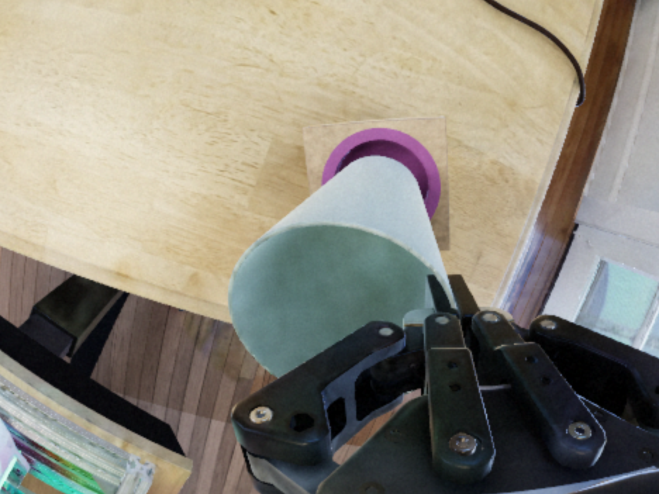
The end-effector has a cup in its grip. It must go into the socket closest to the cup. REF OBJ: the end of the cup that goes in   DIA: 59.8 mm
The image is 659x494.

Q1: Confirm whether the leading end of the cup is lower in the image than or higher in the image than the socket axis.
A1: lower
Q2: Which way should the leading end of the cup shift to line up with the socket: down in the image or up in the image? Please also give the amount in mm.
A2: up, 4 mm
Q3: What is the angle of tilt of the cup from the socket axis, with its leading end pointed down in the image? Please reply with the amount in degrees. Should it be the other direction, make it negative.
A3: -9
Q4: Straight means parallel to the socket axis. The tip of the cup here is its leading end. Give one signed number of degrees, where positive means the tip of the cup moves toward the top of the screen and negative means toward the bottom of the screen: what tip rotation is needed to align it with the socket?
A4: -9
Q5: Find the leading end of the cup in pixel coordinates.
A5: (377, 196)
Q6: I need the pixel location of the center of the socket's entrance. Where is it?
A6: (380, 187)
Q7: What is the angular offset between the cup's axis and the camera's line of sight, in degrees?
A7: 23°
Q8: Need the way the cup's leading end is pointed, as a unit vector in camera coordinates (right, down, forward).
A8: [0.13, -0.53, 0.84]
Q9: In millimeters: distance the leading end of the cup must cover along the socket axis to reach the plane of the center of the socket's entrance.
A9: Unclear from nearly end-on: roughly 0 to 17 mm. A look from the side would help.
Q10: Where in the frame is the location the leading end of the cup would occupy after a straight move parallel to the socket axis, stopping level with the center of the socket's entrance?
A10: (378, 192)
